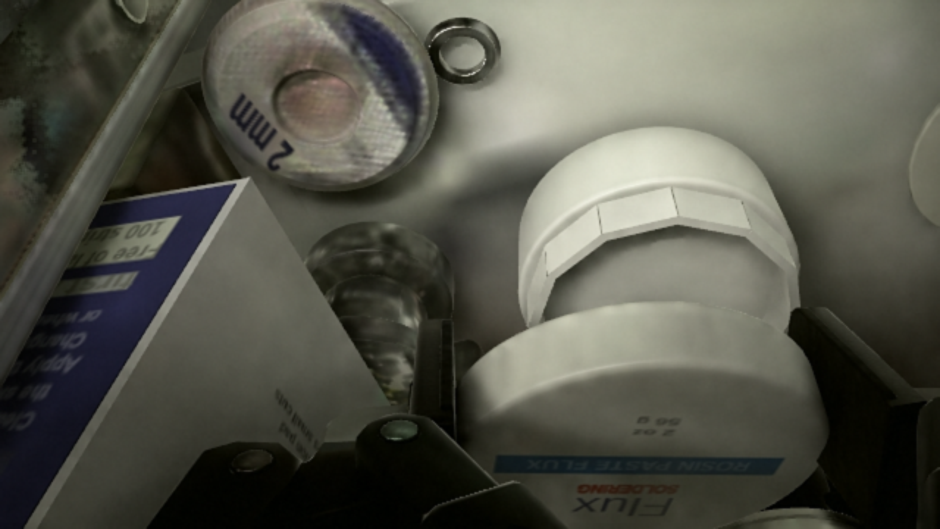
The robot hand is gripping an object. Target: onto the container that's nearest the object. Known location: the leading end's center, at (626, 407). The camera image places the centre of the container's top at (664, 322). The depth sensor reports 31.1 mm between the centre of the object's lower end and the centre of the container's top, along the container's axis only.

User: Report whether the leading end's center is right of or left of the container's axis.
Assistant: Left

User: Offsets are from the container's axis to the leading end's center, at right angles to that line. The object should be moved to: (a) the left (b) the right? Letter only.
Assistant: b

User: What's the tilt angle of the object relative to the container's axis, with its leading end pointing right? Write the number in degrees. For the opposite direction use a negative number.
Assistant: -1

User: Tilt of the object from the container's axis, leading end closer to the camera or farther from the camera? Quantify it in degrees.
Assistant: Closer, 8 degrees

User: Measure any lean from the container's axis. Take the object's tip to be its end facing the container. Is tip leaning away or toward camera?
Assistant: toward

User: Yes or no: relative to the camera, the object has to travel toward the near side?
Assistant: No

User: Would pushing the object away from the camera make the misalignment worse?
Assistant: No

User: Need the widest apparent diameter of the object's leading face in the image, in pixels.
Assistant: 366 px

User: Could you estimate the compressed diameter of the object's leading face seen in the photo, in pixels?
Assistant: 186 px

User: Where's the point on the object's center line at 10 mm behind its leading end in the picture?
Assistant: (634, 457)

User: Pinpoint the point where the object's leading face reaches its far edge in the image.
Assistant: (644, 485)

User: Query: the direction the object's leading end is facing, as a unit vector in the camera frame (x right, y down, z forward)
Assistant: [-0.03, -0.76, 0.65]

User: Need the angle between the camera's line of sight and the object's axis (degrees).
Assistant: 60 degrees

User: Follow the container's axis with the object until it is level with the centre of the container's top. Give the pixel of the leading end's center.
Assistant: (607, 288)
